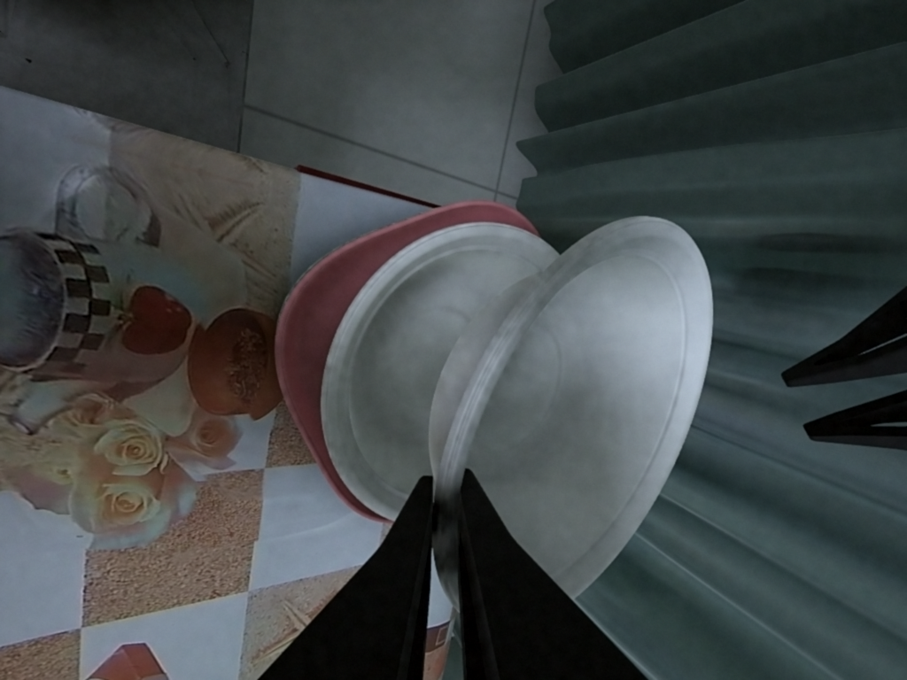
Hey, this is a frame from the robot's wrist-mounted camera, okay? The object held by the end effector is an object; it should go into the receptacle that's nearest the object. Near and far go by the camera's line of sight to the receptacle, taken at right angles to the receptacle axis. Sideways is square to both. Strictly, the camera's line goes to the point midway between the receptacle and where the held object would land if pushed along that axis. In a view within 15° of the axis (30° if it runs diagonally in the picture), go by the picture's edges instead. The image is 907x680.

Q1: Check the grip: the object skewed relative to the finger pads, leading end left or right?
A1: Left
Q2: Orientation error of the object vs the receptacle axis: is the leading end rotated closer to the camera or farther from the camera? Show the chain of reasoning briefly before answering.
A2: Leading end at [513, 387]
30 mm back along its center line: [576, 419]
If it were straight, that would be at [569, 416]
The difference has a component of 8.2 px farther from the camera
At about 1.84 px/mm, that's 8.2 / 1.84 = 4.5 mm
Its rear end leans asin(4.5 / 30) = 9° that way, so its leading end points closer to the camera
Final answer: Closer
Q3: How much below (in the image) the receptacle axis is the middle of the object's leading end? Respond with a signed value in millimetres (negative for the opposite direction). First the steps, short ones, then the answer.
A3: Leading end at [513, 387], receptacle at [483, 385]
Gap along the axis ≈ 17.4 mm
Pushed straight in, it lands at [488, 373]
Its miss has a component of 12.9 px up in the image
Scale that way ≈ 2.29 px/mm
Offset = 12.9 / 2.29 = 5.6 mm
Final answer: -5.6
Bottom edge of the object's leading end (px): [467, 474]
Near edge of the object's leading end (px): [452, 351]
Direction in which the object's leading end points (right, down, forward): [-0.62, -0.29, 0.73]
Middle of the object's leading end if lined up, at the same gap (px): [508, 400]
